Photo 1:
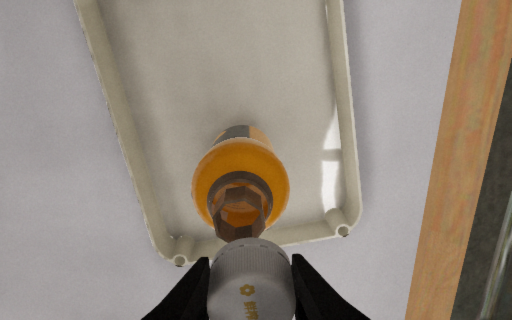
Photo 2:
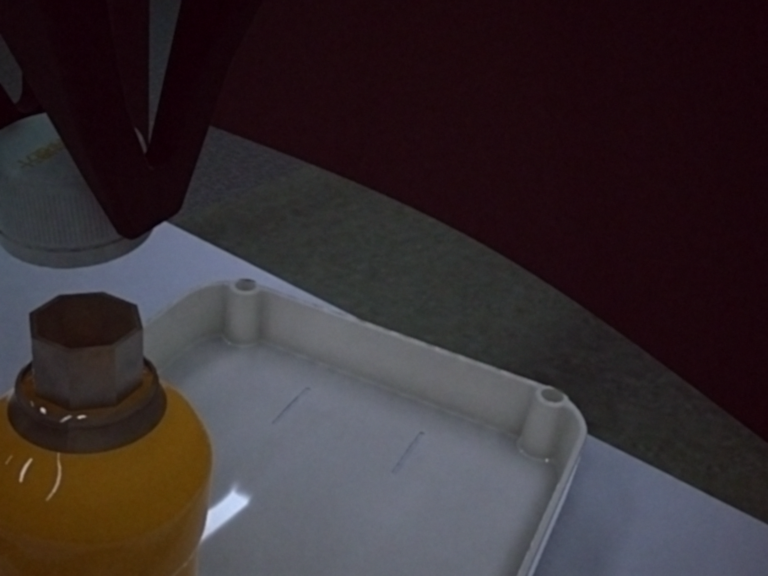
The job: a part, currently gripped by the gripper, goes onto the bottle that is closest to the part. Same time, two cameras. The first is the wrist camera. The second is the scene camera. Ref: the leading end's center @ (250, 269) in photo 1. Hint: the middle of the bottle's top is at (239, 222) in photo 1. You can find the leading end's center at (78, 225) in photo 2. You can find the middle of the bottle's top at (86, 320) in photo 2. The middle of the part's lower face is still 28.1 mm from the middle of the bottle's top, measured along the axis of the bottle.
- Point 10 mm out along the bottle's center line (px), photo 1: (238, 233)
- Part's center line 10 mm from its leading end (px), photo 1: (251, 289)
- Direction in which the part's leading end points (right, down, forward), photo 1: [-0.03, -0.39, 0.92]
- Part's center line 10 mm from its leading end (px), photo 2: (71, 183)
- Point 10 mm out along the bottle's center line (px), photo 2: (84, 282)
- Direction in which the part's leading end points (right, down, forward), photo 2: [-0.06, 0.80, 0.59]
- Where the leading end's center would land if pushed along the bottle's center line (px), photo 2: (82, 339)
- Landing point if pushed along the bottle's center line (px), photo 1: (250, 232)
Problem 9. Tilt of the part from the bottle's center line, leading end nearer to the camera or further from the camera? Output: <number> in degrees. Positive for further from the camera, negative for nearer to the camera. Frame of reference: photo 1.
-7
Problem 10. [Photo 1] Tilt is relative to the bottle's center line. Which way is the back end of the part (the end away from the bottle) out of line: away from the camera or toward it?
Away from the camera
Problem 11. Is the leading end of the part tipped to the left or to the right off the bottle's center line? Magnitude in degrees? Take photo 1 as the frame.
0°
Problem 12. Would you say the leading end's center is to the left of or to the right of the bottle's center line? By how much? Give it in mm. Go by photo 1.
Right, 5.2 mm
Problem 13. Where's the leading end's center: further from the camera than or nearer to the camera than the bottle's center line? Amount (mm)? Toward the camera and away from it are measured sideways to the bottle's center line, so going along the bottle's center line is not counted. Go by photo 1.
Further, 5.2 mm
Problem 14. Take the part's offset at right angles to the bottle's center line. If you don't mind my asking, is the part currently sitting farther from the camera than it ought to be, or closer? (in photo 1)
farther
